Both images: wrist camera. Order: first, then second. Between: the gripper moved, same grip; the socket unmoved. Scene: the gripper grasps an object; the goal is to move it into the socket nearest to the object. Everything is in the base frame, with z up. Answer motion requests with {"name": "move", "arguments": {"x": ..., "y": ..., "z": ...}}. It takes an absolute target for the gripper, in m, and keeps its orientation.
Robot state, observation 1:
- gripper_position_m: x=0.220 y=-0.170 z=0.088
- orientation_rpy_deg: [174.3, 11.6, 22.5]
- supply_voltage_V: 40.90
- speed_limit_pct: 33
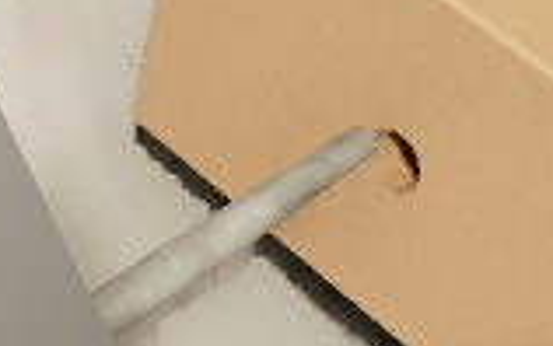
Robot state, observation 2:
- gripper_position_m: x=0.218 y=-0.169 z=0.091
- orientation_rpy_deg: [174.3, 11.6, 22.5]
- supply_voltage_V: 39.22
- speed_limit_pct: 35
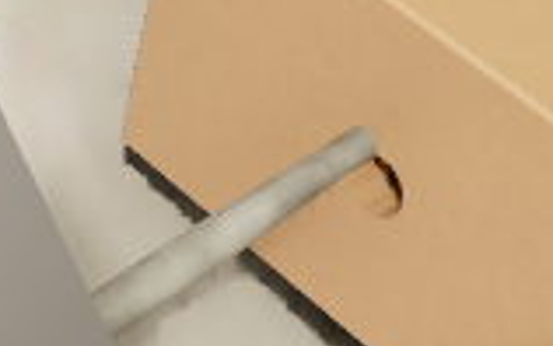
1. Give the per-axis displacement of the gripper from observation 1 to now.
x=-0.002 y=0.001 z=0.003
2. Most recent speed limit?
35%
